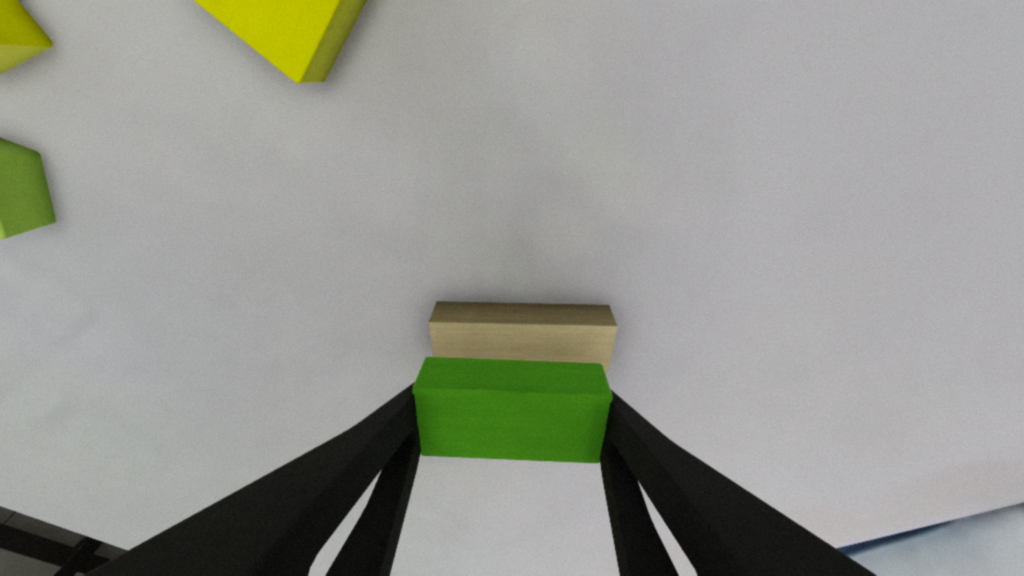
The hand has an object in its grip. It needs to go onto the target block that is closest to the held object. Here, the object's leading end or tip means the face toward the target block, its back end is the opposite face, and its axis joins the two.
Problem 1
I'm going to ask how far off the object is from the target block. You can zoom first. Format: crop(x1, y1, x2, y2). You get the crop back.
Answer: crop(300, 166, 710, 576)
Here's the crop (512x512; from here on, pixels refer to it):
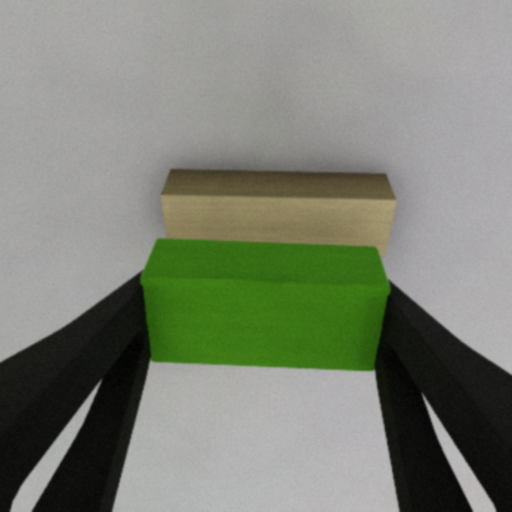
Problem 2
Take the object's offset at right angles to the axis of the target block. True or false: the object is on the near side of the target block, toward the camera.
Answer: True
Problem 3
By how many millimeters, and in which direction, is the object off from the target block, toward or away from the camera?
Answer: 3.2 mm toward the camera
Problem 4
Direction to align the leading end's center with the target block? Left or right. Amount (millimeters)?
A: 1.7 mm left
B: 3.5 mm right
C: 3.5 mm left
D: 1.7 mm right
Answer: B
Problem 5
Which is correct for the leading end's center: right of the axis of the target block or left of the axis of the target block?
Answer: Left
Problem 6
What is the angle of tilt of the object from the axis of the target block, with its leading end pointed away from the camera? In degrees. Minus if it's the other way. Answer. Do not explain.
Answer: 6
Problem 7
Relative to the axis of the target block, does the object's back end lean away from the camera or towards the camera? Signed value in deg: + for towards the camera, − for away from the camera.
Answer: 6
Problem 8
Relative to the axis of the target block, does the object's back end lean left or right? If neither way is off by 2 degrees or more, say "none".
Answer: none
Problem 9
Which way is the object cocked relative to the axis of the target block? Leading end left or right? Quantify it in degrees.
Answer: Right, 1 degree
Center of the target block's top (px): (277, 227)
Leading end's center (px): (265, 283)
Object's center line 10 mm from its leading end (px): (263, 311)
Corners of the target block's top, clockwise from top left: (159, 194), (398, 199), (385, 258), (167, 253)
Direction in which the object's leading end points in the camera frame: [0.03, -0.43, 0.90]
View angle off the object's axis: 42 degrees
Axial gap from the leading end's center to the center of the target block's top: 25.8 mm
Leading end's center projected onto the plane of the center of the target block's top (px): (266, 220)
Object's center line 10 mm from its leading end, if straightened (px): (264, 314)
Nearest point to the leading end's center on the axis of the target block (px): (278, 291)
